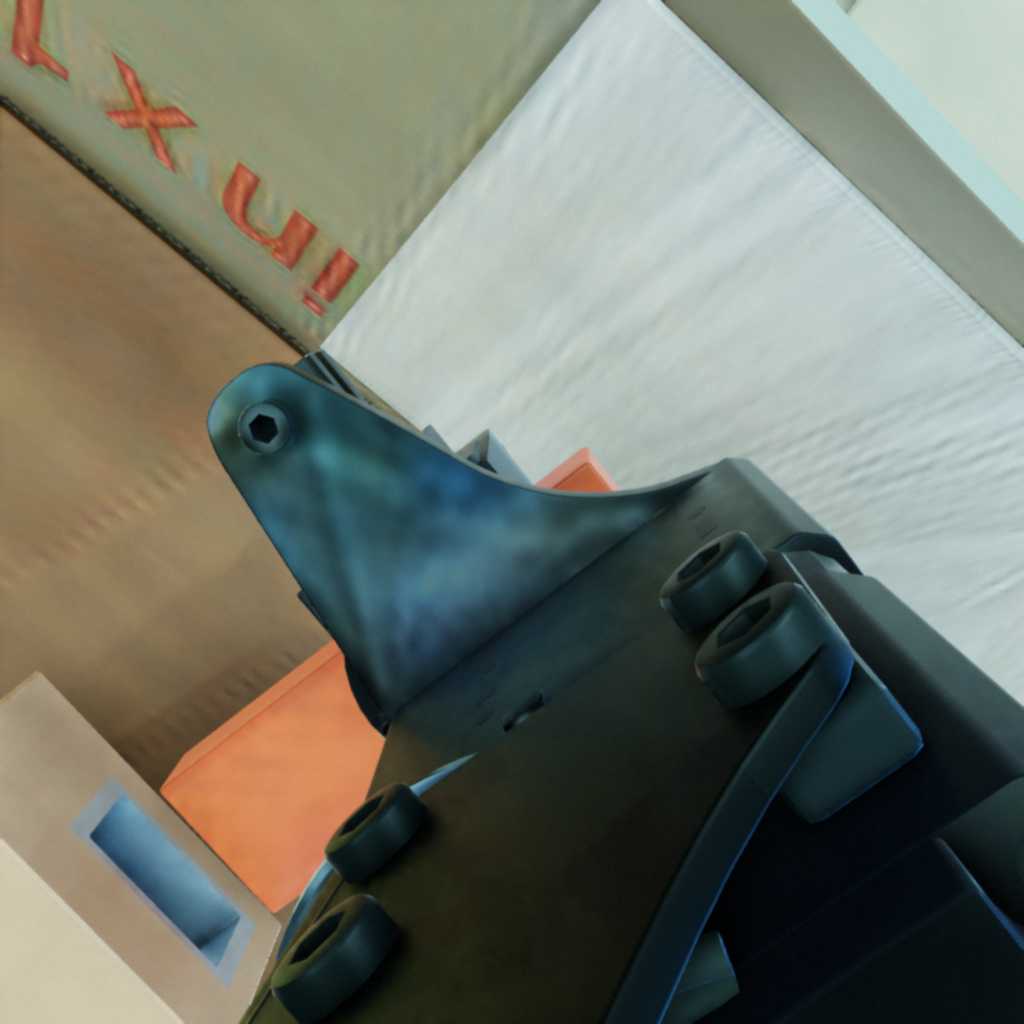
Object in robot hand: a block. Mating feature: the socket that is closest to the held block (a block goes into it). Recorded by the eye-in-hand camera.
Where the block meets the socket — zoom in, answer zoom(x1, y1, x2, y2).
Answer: zoom(0, 624, 400, 1024)
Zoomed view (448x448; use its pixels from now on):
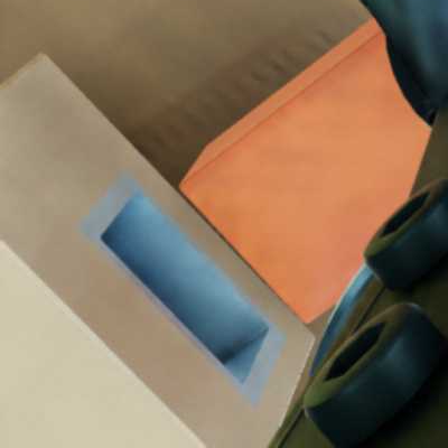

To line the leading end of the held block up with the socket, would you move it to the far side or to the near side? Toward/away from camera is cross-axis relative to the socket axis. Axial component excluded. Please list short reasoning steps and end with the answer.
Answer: Leading end at x=254, y=234, socket at x=188, y=284
Gap along the axis ≈ 10.6 mm
Pushed straight in, it lands at x=202, y=275
Its miss has a component of 17.1 px to the far side
Scale that way ≈ 3.86 px/mm
Offset = 17.1 / 3.86 = 4.4 mm
=> near side

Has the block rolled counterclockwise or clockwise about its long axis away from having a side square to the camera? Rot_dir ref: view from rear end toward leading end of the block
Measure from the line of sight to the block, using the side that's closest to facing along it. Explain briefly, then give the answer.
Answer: Across its leading end, its midline runs from x=190, y=166 to x=315, y=301
Square to the camera, that would run from x=199, y=158 to x=308, y=312
So it's rolled about 14° counterclockwise
=> counterclockwise

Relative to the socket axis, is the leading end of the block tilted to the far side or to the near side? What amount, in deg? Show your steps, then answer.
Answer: Leading end at x=254, y=234
20 mm back along its center line: x=354, y=159
If it were straight, that would be at x=352, y=156
The difference has a component of 0.6 px to the near side
At about 2.88 px/mm, that's 0.6 / 2.88 = 0.2 mm
Its rear end leans asin(0.2 / 20) = 1° that way, so its leading end points to the far side
=> far side, 1°

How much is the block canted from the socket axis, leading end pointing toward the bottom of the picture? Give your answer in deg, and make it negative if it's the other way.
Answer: -1

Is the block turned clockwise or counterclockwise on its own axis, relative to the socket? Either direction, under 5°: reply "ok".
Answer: ok

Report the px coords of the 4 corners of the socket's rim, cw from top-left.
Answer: x=137, y=189, x=269, y=327, x=243, y=385, x=99, y=237

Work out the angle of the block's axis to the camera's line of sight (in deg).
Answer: 60°

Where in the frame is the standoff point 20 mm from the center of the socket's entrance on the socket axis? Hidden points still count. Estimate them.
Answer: x=288, y=206

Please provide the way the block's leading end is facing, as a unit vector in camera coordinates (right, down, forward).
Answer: [-0.78, 0.60, 0.17]

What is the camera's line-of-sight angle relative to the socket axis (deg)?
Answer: 58°

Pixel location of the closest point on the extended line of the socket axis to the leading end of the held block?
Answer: x=240, y=243
